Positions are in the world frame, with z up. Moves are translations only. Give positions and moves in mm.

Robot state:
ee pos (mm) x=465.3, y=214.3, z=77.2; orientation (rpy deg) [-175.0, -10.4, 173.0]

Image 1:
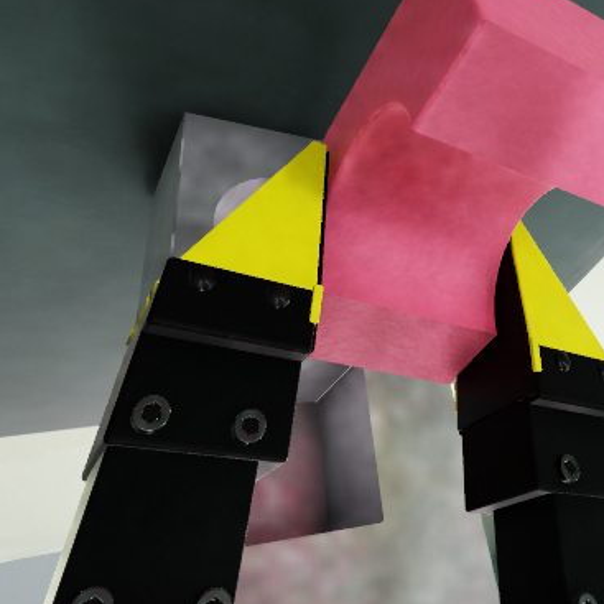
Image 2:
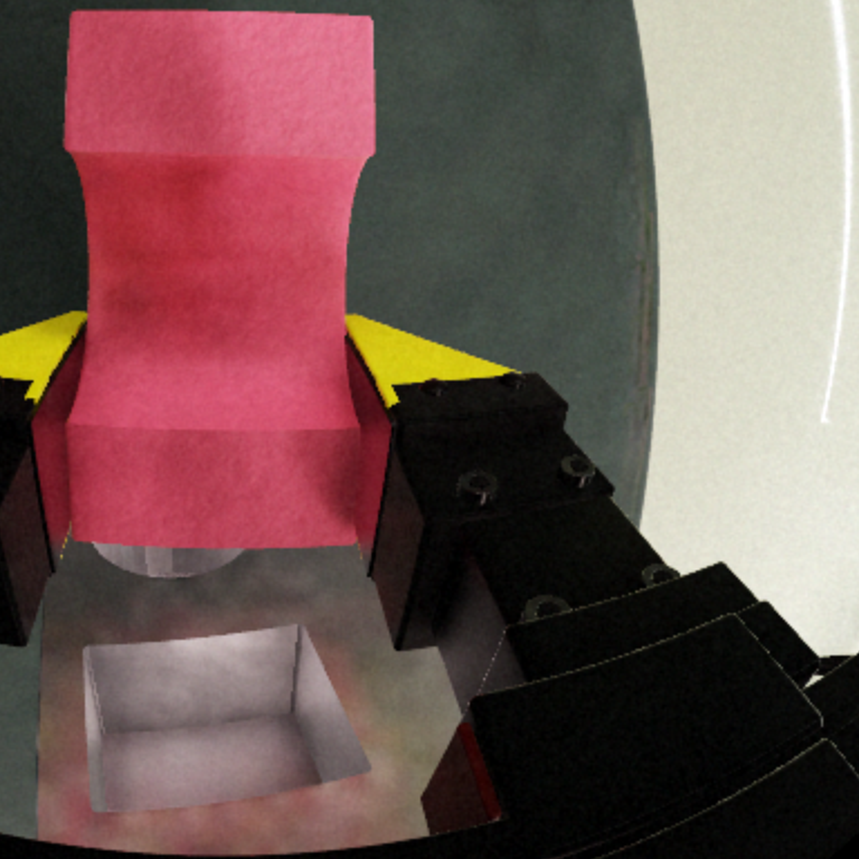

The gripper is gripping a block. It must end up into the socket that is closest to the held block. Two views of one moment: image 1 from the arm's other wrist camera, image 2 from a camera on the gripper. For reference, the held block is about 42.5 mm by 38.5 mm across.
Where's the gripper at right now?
x=465.3, y=214.3, z=77.2
